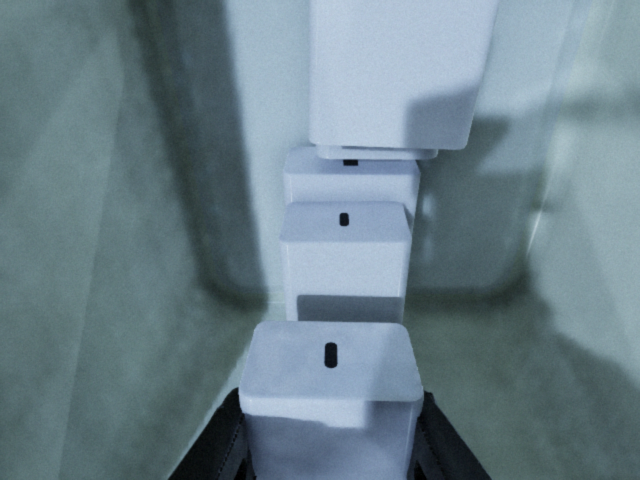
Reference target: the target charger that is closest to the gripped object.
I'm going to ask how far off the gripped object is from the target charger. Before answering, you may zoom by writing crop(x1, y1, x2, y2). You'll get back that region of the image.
crop(200, 140, 540, 480)
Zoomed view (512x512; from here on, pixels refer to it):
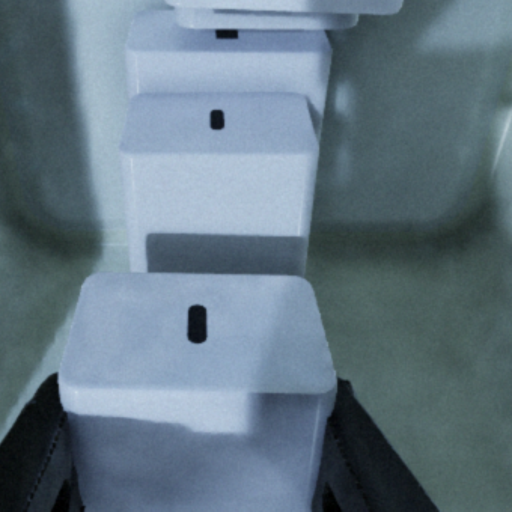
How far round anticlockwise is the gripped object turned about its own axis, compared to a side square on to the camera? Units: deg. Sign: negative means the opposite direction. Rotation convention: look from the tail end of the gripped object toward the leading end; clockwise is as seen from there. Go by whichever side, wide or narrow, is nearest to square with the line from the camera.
-1
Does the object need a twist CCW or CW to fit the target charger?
It needs a 2° twist CCW.
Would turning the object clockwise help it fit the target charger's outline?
No.
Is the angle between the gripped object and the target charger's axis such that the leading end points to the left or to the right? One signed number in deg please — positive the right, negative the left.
-1
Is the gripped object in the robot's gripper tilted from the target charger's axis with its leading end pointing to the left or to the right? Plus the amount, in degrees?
1 degree left
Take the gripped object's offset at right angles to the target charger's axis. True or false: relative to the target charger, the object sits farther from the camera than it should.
True
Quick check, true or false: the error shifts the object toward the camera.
False
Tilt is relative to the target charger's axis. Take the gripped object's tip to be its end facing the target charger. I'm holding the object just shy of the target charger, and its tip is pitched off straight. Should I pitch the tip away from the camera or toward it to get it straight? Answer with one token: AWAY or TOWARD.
TOWARD
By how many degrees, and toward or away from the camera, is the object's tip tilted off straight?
7 degrees, away from the camera.
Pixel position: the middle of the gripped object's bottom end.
(195, 360)
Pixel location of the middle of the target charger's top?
(217, 237)
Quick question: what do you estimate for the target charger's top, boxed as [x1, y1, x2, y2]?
[119, 154, 317, 307]
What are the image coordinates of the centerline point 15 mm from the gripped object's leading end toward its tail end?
(195, 429)
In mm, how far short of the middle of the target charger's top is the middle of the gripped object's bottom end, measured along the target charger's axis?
23.8 mm
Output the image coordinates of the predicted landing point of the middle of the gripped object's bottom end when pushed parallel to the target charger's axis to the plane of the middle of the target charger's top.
(197, 270)
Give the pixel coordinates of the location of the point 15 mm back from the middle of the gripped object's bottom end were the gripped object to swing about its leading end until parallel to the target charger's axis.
(193, 436)
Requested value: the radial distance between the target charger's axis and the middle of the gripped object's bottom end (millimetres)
10.6
